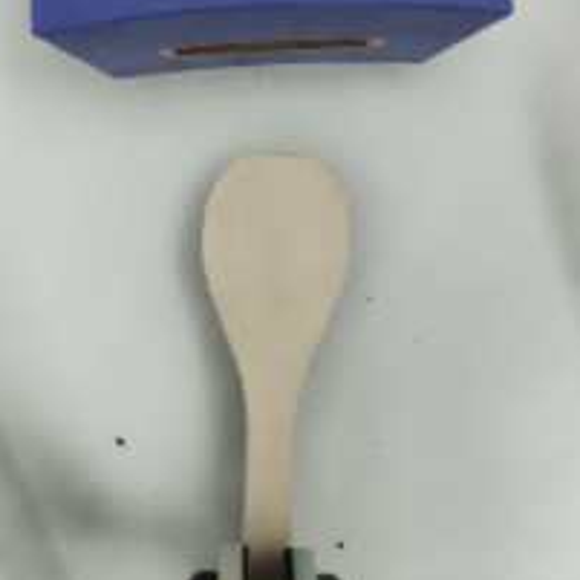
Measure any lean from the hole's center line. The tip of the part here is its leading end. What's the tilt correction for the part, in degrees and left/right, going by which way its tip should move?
5° left
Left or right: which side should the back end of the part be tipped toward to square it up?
Right
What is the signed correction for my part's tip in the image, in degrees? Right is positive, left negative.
-5°
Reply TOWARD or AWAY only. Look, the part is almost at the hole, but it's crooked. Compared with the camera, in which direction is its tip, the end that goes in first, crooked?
AWAY
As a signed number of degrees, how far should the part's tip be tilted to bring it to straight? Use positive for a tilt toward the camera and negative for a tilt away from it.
+8°
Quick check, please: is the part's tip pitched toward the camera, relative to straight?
No
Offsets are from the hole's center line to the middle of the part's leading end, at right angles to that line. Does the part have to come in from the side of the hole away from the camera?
Yes
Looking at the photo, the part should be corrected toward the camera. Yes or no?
Yes
